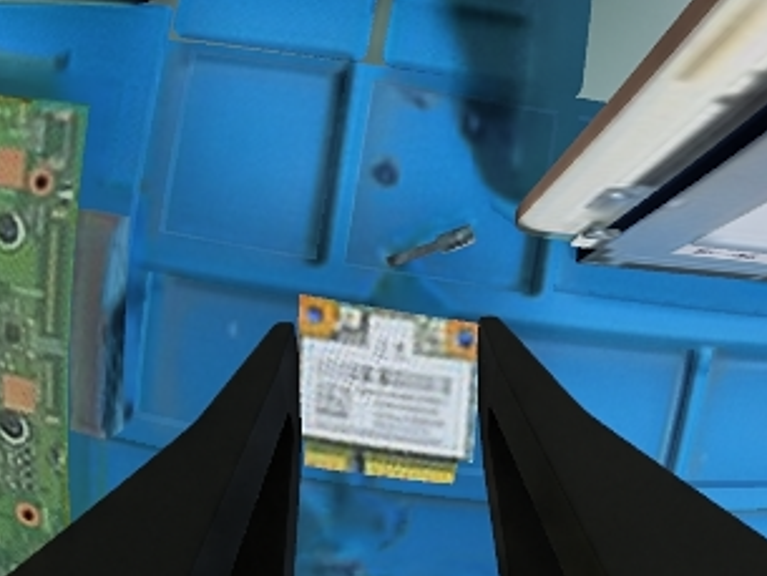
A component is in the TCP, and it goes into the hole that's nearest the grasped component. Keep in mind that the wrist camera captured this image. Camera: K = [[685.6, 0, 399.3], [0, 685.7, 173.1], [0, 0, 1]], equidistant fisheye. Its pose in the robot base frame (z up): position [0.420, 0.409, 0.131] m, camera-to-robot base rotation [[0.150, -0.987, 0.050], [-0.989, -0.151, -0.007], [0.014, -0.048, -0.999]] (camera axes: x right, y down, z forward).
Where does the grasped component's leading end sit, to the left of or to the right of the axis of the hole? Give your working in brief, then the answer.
Leading end at (385, 389), hole at (416, 395)
Gap along the axis ≈ 11.4 mm
Pushed straight in, it lands at (385, 374)
Its miss has a component of 30.8 px to the left
Scale that way ≈ 5.31 px/mm
Offset = 30.8 / 5.31 = 5.8 mm
So: Left
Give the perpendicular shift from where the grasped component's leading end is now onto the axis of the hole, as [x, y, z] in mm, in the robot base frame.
[-3.4, -6.4, 0.0]
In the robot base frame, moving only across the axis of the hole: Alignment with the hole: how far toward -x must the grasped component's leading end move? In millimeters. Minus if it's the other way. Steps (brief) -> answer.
Move to the right ≈ 5.8 mm, along [0.15, -0.99, 0.00]
Move toward the bottom of the picture ≈ 4.3 mm, along [-0.99, -0.15, 0.00]
x: 5.8 × 0.15 + 4.3 × -0.99 = -3.4 mm
So: 3.4
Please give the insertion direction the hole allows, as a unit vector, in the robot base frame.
[0.00, 0.00, -1.00]
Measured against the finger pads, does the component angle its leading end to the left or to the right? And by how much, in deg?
Unclear from this view: somewhere between 18° left and 12° right. I'd look again from closer, or from another side.
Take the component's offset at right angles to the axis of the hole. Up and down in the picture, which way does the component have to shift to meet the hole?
Down
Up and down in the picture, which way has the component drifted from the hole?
Up
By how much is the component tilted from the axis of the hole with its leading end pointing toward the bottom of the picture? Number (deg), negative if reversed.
9
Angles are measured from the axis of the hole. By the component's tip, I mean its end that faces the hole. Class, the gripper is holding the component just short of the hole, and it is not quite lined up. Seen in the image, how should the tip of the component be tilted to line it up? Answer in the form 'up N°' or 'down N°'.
up 9°
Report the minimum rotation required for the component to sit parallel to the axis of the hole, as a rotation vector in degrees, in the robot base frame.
[2, -9, 0]
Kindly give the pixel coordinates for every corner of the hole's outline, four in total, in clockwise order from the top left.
(147, 270), (695, 348), (665, 487), (133, 417)
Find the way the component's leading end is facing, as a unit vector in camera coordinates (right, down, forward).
[-0.01, 0.21, 0.98]
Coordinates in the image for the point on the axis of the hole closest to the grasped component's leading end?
(418, 413)
